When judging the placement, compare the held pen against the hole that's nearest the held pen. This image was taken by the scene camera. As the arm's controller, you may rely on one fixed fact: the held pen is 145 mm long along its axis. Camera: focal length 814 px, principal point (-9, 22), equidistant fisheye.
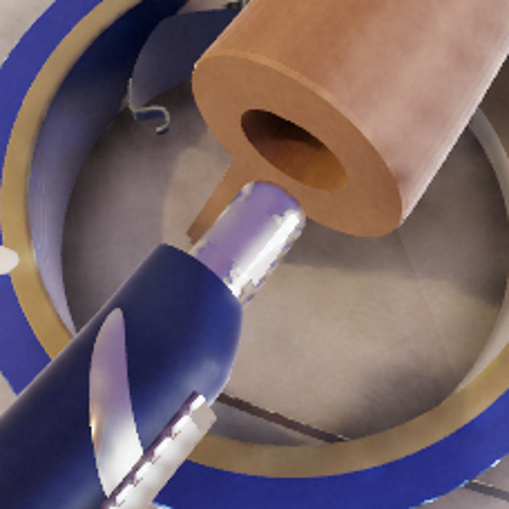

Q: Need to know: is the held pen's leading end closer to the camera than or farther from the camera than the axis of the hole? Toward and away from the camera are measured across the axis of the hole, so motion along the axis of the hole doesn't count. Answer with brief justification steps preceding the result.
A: Leading end at (282, 197), hole at (292, 151)
Gap along the axis ≈ 8.2 mm
Pushed straight in, it lands at (336, 126)
Its miss has a component of 46.4 px closer to the camera
Scale that way ≈ 4.58 px/mm
Offset = 46.4 / 4.58 = 10.1 mm
Answer: closer
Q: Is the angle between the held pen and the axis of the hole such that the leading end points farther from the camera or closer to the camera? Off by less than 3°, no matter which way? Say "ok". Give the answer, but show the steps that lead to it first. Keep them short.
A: Leading end at (282, 197)
30 mm back along its center line: (36, 480)
If it were straight, that would be at (32, 475)
The difference has a component of 2.9 px closer to the camera
At about 1.15 px/mm, that's 2.9 / 1.15 = 2.5 mm
Its tail end leans asin(2.5 / 30) = 5° that way, so its leading end points farther from the camera
Answer: farther
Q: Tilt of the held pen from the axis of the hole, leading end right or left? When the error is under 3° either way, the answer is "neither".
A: neither
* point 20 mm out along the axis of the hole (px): (162, 307)
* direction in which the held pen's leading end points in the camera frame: [0.69, -0.63, 0.35]
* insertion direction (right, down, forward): [0.70, -0.66, 0.27]
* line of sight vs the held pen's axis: 65°
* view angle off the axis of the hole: 66°
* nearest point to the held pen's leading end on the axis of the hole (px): (242, 213)
